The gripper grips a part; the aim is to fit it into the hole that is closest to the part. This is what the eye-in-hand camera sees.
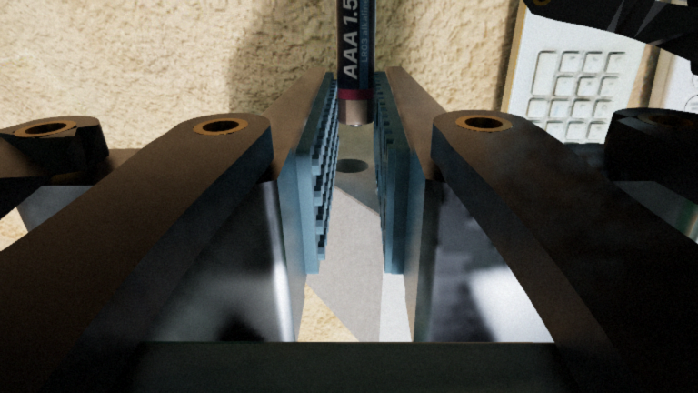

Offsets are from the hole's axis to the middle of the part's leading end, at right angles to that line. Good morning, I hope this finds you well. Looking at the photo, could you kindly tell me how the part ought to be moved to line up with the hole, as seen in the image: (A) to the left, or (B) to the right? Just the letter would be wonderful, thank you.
A
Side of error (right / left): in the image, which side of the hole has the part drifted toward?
Right
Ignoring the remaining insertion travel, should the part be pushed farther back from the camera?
Yes.
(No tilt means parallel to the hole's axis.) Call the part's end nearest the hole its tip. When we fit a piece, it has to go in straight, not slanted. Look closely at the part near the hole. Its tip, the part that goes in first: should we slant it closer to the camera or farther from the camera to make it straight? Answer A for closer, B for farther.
B
